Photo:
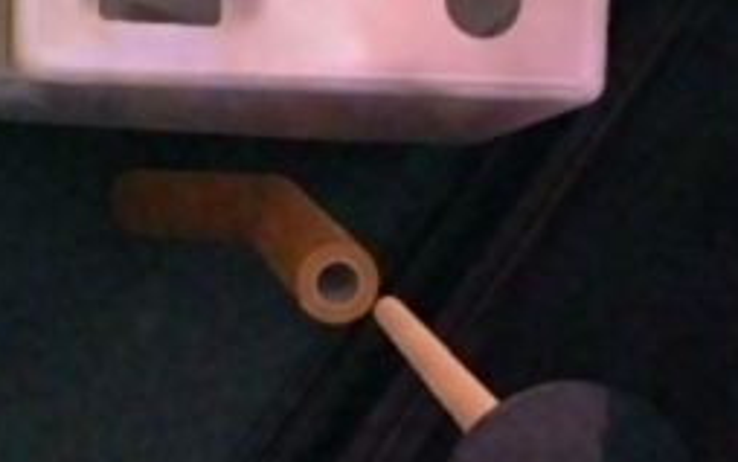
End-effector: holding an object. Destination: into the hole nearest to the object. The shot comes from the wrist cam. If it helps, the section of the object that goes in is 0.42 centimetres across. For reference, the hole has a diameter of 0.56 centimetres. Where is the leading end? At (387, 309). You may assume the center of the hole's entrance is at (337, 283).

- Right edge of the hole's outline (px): (359, 281)
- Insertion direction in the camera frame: [-0.28, -0.26, 0.92]
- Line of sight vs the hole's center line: 16°
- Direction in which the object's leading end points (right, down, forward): [-0.27, -0.26, 0.93]
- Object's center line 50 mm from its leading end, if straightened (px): (492, 418)
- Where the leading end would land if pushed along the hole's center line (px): (369, 291)
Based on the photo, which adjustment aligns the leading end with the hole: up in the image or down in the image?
Up
